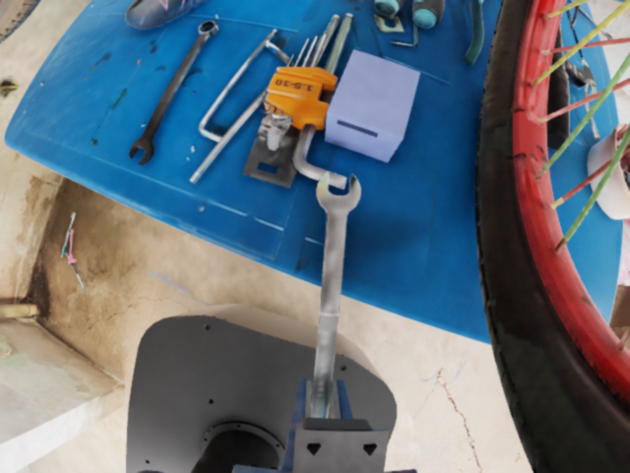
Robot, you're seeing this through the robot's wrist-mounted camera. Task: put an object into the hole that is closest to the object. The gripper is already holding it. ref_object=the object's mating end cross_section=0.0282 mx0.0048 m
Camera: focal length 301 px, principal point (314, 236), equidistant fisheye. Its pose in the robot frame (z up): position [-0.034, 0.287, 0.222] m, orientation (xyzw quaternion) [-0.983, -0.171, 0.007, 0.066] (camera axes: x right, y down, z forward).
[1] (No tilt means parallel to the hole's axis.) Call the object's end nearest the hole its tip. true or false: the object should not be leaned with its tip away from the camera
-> false
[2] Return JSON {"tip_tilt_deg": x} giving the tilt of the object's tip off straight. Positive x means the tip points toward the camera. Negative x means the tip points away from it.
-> {"tip_tilt_deg": 3.0}
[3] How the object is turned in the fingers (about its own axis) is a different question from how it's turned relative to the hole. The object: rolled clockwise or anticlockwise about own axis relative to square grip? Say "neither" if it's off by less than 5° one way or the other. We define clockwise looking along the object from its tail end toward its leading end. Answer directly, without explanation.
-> neither
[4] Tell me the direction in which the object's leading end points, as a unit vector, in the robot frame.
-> [-0.26, 0.96, 0.06]
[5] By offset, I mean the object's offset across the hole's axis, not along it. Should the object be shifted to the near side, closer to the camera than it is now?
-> No
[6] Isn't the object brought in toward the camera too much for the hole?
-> Yes
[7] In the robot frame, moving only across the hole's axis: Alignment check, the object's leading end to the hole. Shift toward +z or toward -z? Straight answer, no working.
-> -z
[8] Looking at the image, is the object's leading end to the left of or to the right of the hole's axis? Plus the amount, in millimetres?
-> 0.7 mm left
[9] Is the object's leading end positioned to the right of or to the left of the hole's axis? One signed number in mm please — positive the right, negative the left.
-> -0.7
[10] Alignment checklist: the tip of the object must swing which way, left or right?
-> right
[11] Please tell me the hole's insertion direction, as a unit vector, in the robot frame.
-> [0.00, 1.00, 0.00]
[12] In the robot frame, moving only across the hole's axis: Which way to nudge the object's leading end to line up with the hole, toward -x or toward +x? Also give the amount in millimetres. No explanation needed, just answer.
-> 0.6 mm +x
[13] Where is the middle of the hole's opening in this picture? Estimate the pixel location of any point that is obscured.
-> (357, 128)
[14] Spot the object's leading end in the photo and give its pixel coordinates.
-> (339, 173)
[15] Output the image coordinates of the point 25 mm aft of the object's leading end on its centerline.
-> (337, 211)
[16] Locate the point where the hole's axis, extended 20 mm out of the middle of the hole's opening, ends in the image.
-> (348, 152)
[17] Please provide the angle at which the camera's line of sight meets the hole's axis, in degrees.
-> 60.6
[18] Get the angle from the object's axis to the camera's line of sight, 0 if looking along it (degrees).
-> 73.2
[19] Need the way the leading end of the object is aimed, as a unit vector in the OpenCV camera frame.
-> [0.08, -0.99, 0.08]
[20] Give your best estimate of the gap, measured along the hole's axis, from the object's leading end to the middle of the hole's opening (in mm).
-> 36.4
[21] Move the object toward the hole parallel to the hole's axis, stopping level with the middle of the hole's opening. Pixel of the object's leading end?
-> (356, 126)
